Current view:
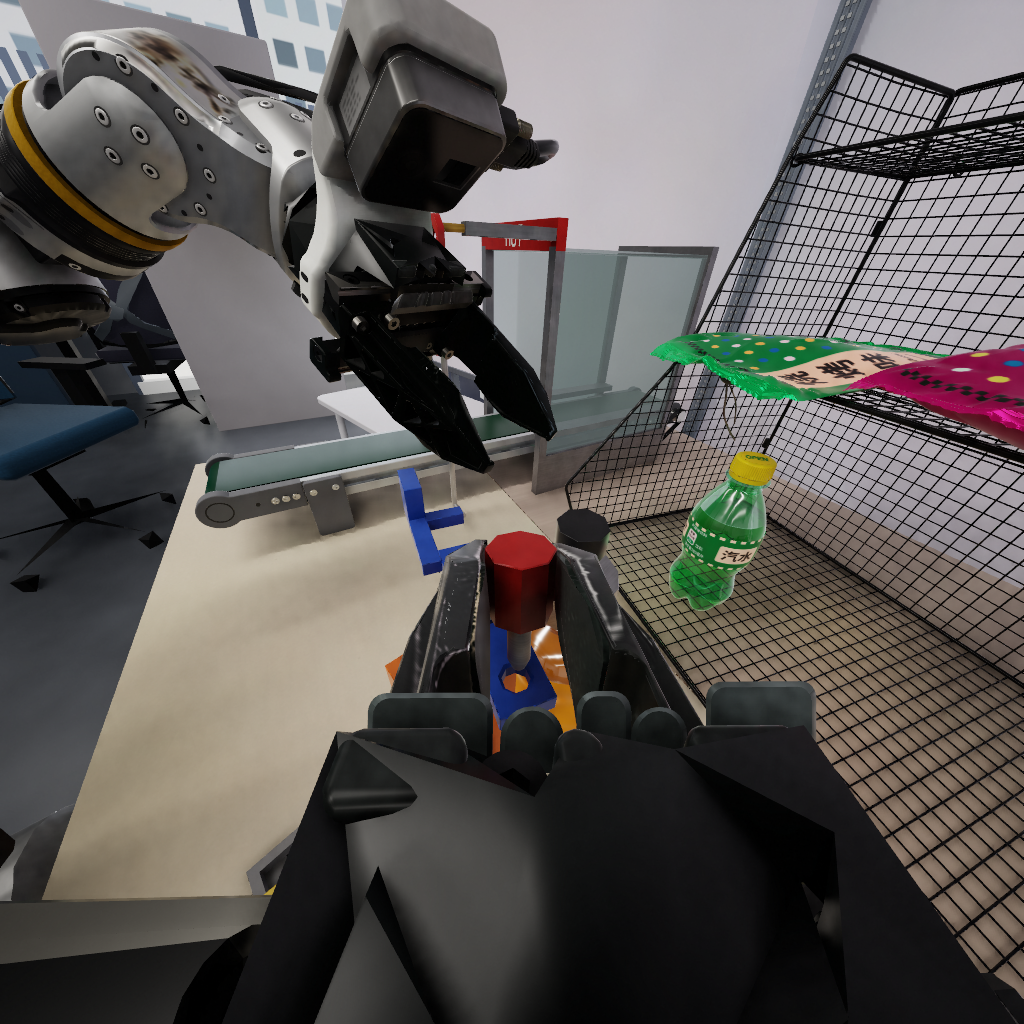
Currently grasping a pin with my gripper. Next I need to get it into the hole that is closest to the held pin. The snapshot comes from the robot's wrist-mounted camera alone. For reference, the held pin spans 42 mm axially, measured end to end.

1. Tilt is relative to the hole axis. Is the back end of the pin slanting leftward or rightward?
It slants leftward.

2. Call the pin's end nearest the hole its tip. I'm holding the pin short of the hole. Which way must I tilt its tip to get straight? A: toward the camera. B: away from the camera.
B

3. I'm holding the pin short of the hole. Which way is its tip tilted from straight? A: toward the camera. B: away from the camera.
A

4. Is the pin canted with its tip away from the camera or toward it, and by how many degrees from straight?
Tip toward the camera, 9°

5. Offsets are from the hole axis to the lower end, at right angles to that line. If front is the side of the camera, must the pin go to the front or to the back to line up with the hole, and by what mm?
To the front, 2 mm.

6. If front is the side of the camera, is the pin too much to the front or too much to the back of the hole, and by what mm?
Too much to the back, 2 mm.

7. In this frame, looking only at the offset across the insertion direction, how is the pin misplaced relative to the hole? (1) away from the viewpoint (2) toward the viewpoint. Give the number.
1
